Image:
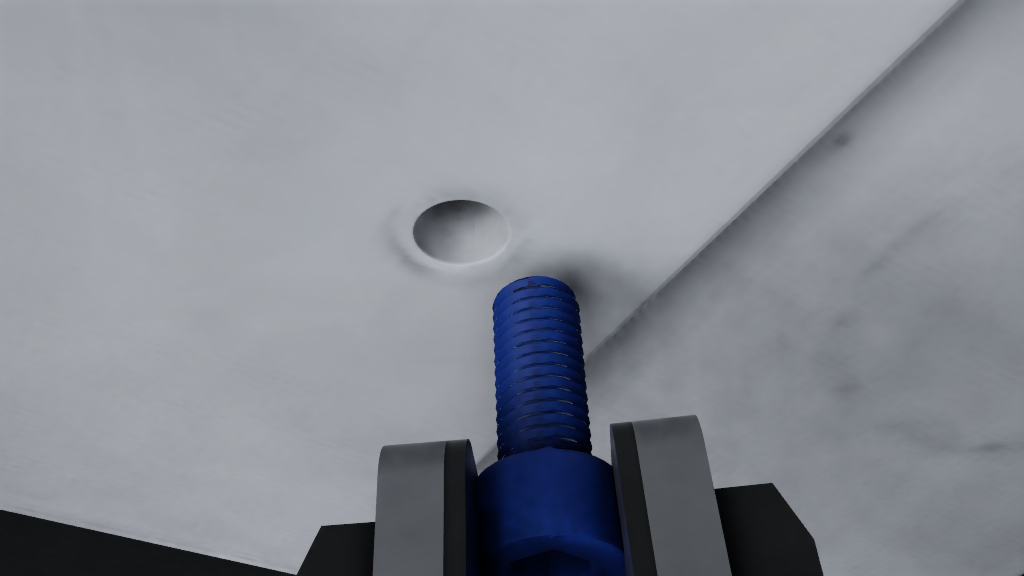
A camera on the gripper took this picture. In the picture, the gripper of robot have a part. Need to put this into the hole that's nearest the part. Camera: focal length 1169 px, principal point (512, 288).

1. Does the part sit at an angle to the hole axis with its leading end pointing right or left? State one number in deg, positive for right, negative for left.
-1
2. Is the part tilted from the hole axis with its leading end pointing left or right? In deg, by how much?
1 degree left
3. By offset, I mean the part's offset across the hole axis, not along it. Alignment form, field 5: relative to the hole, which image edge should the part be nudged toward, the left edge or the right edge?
Left edge
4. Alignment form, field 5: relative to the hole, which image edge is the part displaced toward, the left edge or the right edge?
Right edge
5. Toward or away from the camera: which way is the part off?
Away from the camera
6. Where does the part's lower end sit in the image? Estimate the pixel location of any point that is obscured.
(535, 304)
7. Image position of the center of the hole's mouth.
(461, 234)
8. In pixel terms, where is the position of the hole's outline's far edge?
(463, 265)
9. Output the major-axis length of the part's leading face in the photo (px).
86
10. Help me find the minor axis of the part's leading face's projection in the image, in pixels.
55
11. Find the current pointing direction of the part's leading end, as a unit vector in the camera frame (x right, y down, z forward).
[-0.03, -0.76, 0.65]
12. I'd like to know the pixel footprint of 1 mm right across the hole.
10.5
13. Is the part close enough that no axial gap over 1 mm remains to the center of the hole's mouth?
No
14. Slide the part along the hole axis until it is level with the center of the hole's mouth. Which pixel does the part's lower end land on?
(533, 261)
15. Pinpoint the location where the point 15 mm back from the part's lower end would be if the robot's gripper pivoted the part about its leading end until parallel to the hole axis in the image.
(541, 438)
